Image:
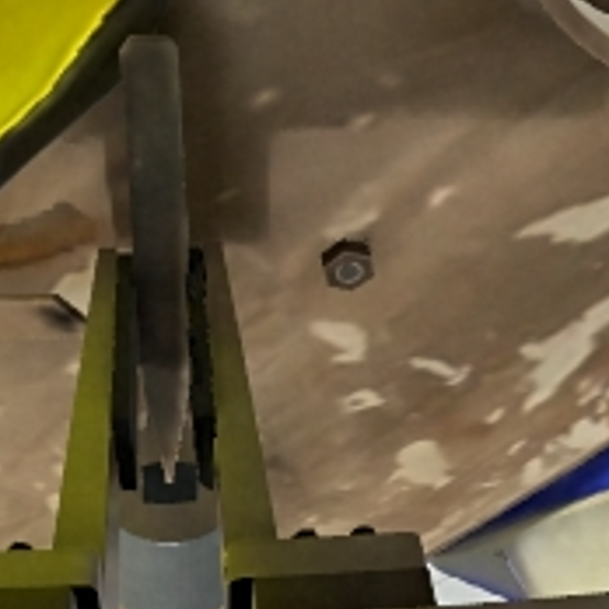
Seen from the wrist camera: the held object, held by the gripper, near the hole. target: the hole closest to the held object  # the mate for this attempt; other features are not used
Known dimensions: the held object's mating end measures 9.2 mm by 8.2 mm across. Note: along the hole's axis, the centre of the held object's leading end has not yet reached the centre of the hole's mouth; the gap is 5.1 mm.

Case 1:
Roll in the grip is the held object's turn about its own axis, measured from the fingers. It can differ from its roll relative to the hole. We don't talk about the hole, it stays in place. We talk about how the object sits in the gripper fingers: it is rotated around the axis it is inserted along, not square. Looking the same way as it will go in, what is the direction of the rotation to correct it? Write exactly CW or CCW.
CCW
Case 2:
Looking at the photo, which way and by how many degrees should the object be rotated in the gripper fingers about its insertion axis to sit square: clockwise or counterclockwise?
counterclockwise, 11°
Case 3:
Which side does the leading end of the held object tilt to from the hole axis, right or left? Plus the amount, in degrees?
1° right
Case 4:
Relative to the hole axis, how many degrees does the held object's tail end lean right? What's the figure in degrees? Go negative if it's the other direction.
-1
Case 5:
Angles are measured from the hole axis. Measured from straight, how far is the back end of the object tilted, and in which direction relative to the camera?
9°, away from the camera
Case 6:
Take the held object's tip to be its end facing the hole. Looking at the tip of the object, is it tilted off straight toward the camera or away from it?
Toward
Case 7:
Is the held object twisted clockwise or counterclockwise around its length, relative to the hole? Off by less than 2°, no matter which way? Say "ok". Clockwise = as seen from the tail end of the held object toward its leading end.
Clockwise
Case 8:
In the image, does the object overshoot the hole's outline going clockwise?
Yes.
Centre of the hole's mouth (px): [170, 481]
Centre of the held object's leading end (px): [172, 470]
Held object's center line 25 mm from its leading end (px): [168, 391]
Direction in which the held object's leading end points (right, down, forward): [0.04, 0.71, 0.70]
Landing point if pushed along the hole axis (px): [172, 482]
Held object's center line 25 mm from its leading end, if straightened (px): [170, 404]
